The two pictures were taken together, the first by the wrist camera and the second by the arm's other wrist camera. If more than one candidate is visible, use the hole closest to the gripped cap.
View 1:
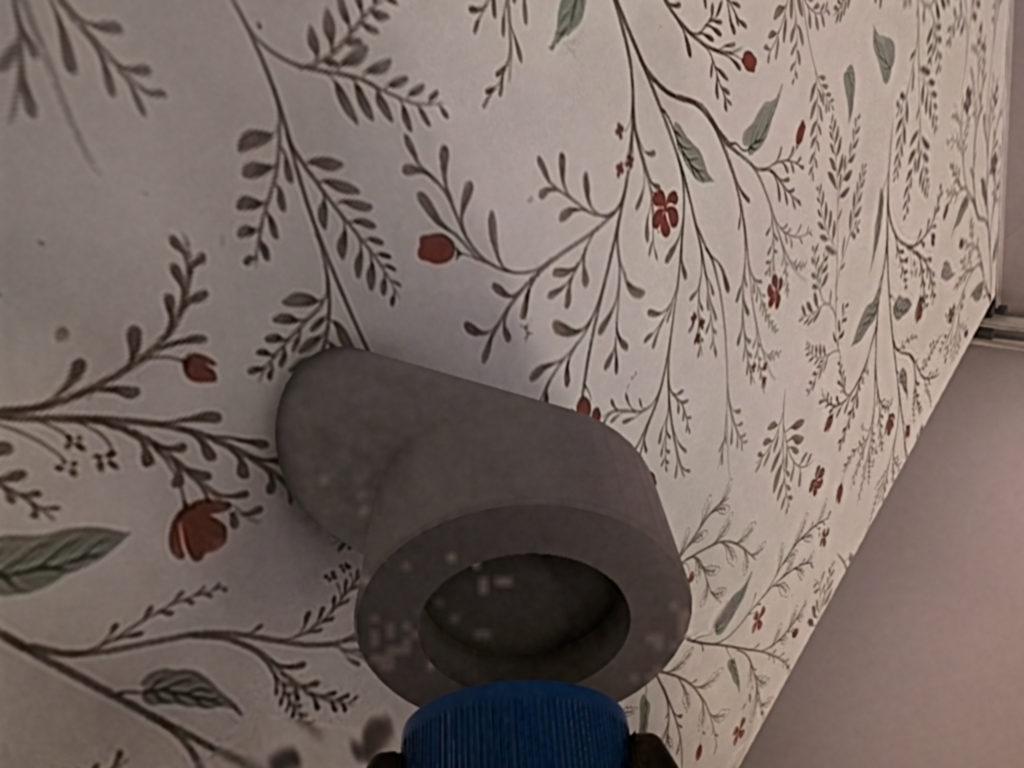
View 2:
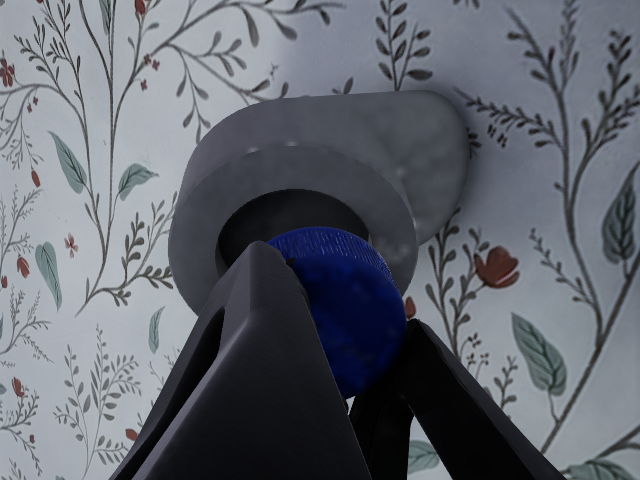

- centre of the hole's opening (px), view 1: (524, 630)
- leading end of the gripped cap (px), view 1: (515, 732)
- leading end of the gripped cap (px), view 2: (313, 301)
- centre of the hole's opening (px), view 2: (294, 259)
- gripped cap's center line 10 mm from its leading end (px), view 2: (321, 329)
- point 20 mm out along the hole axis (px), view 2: (297, 321)
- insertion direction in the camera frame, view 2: [-0.06, -0.53, 0.85]
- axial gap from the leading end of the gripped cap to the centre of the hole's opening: 1.48 cm
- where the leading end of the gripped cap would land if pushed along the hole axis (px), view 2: (309, 257)
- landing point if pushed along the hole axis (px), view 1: (509, 639)
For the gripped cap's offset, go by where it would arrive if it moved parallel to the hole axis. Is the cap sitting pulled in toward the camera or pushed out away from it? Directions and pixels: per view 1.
Pushed out away from the camera, 2.0 mm.
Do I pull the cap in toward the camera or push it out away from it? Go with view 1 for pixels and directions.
Pull it in toward the camera, 2.0 mm.
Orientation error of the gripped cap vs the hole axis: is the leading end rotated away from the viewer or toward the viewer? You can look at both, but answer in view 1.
toward
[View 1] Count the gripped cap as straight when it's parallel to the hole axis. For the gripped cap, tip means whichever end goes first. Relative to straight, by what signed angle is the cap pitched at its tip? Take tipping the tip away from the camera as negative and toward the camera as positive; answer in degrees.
+10°
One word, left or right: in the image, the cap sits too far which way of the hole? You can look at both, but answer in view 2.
right
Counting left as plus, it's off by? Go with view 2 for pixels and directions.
-3.1 mm
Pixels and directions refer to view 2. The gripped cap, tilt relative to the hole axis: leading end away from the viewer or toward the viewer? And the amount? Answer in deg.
away, 8 deg
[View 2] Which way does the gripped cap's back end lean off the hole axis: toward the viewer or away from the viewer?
toward
